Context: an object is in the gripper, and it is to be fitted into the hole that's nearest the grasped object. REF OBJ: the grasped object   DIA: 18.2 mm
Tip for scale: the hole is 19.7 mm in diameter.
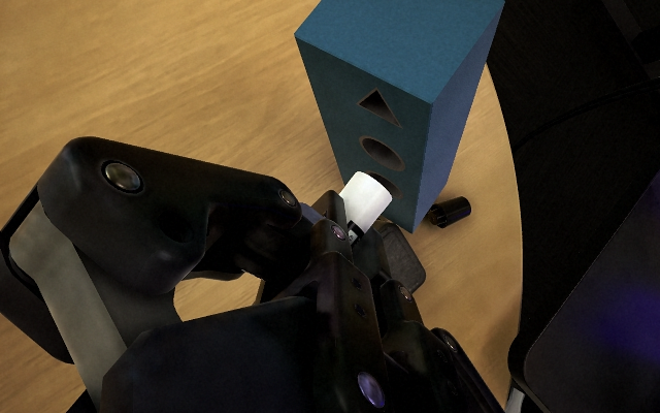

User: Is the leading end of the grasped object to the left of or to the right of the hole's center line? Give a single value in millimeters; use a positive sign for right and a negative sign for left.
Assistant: +5.1
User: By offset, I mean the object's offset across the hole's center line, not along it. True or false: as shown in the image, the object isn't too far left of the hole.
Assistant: True
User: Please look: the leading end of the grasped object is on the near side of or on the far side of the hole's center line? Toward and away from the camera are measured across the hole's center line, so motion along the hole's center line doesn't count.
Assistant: Near side
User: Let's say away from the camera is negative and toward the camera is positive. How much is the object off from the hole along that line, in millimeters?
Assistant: +4.2 mm
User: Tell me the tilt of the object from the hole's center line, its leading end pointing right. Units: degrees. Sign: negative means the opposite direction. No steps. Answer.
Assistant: +3
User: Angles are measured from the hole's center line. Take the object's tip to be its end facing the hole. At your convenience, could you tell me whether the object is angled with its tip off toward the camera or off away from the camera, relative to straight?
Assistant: Toward
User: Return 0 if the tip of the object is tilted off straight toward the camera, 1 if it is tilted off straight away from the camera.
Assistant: 0
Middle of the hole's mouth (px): x=381, y=153
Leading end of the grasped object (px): x=374, y=185
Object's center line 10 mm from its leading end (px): x=359, y=204
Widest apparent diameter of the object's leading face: 45 px
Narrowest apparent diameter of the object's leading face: 11 px
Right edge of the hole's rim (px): x=401, y=167
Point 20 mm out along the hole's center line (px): x=354, y=191
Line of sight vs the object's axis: 76°
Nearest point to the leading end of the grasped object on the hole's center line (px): x=362, y=180
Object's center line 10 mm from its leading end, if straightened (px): x=360, y=205
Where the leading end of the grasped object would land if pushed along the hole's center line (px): x=394, y=158
